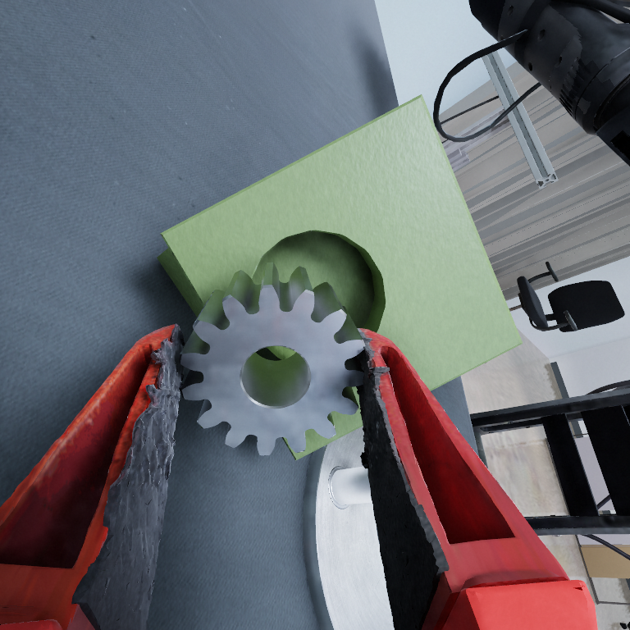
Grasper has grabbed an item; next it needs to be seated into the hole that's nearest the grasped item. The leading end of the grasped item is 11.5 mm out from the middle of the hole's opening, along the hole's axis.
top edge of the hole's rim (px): [317, 230]
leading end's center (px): [276, 335]
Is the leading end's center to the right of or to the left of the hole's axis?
left
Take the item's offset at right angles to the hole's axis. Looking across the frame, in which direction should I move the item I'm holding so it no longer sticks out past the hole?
To the right.
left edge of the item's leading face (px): [199, 337]
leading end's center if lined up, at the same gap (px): [320, 308]
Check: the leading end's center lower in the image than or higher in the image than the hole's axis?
lower
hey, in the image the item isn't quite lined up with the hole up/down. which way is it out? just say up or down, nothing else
down
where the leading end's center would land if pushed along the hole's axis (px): [276, 326]
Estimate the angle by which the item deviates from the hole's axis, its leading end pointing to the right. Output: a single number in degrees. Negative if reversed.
-0.7
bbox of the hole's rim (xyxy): [247, 230, 385, 367]
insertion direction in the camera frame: [-0.08, -0.20, 0.98]
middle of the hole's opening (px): [317, 301]
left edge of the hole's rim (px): [246, 302]
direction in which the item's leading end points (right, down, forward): [-0.09, -0.32, 0.94]
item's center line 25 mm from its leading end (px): [275, 376]
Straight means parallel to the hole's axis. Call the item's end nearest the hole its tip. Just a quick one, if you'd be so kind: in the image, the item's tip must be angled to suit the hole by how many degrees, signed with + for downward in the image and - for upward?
+7.2°
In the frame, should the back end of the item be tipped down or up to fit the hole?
up
